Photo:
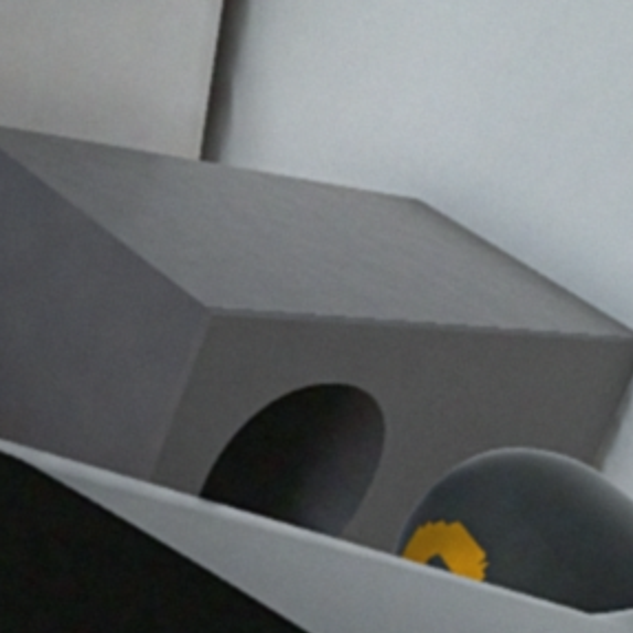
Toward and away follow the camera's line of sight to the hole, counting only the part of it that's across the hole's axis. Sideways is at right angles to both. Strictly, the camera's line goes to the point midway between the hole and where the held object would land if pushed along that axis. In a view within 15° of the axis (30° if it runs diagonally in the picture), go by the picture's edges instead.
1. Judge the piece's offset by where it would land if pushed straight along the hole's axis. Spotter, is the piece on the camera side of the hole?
Yes
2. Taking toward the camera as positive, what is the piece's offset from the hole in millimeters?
12.9 mm
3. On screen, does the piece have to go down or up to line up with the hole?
Down
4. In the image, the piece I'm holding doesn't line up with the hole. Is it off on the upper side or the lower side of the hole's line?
upper
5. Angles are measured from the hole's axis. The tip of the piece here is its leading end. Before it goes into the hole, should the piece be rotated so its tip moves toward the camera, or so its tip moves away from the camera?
It should be rotated so its tip moves toward the camera.
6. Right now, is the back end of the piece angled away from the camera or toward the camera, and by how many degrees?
Toward the camera, 6 degrees
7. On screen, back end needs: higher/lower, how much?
Higher, 10°
